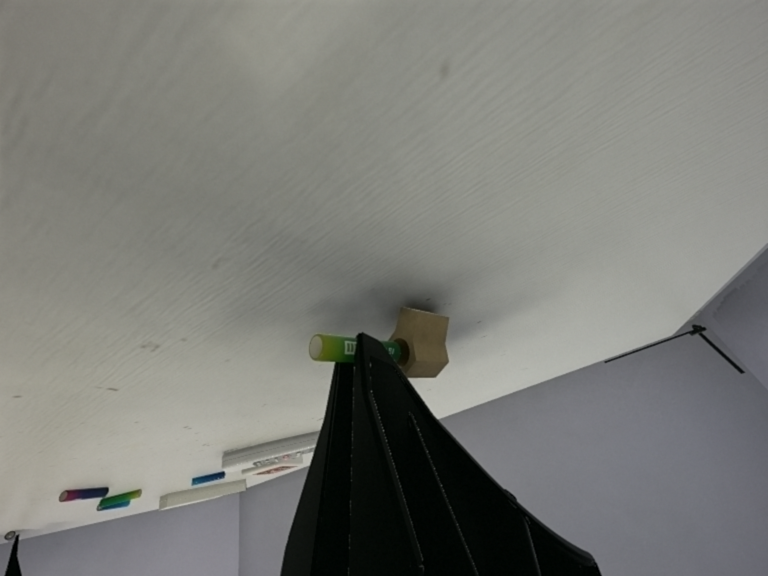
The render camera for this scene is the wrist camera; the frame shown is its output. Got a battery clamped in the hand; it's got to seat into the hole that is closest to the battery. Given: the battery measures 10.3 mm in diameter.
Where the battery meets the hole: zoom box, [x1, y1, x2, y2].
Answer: [320, 310, 430, 420]
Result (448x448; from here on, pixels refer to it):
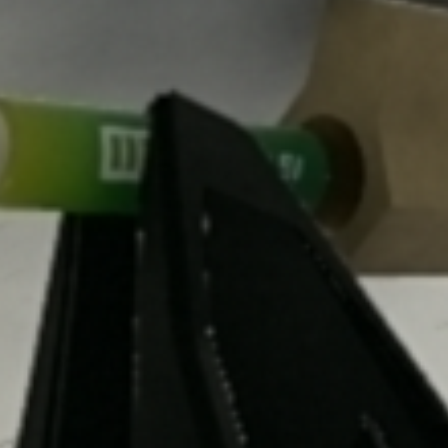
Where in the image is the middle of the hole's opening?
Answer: (321, 174)
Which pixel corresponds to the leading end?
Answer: (303, 172)
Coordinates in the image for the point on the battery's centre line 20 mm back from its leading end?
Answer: (178, 164)
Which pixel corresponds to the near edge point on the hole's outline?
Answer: (365, 177)
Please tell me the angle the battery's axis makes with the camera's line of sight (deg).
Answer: 41.1
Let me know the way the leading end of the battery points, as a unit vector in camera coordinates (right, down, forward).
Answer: [0.68, 0.20, 0.70]
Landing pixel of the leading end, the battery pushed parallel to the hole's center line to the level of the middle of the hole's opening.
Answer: (324, 174)
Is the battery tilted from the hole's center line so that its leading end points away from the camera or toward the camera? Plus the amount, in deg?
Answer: 5.4° away
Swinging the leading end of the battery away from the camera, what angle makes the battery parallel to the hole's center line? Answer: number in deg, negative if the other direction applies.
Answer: -5.4
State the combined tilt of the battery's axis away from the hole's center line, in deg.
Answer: 5.4
